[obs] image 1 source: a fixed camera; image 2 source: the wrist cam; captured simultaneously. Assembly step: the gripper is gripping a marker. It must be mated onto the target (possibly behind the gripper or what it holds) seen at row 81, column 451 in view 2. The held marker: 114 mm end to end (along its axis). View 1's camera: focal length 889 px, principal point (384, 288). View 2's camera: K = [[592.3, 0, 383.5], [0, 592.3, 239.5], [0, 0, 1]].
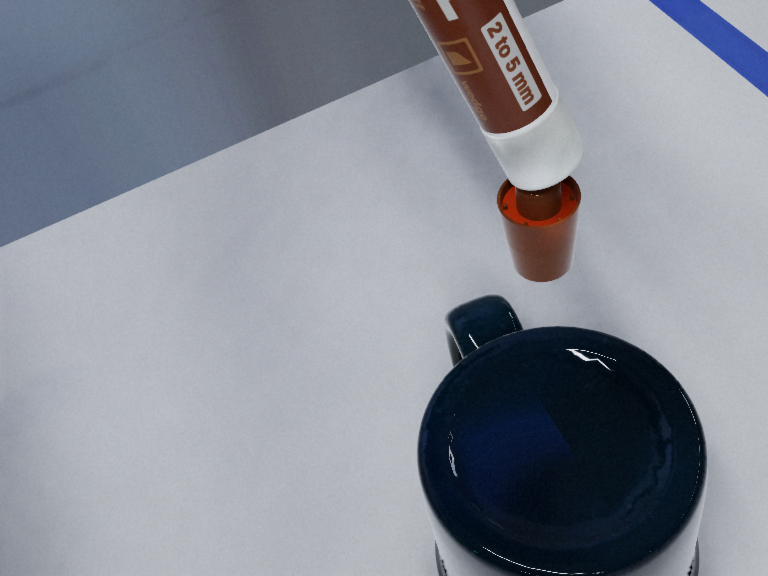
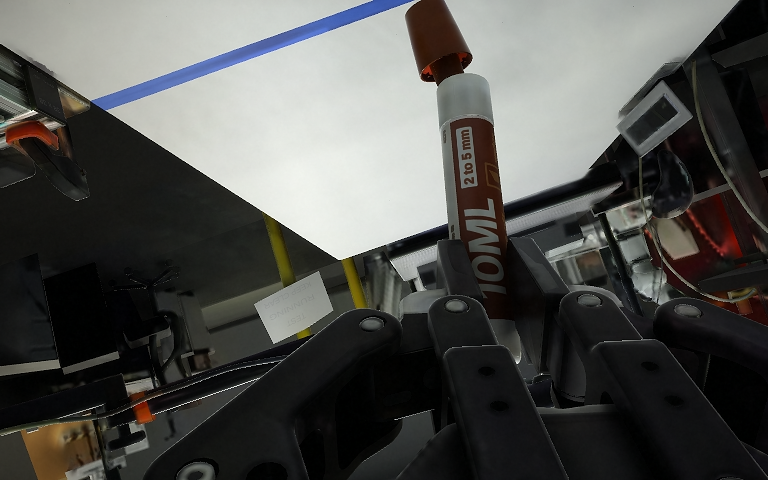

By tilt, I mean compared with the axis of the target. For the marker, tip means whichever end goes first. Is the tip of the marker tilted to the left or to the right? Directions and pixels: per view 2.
The tip is tilted to the right.

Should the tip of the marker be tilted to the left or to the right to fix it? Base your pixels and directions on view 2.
The tip should be tilted to the left.

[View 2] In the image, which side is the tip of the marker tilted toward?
Right

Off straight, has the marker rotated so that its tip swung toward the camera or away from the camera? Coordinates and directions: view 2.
Away from the camera

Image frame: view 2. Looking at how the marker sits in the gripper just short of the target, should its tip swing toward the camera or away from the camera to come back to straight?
Its tip should swing 15.4° toward the camera.

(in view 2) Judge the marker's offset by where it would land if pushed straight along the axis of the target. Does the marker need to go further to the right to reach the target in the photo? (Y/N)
N
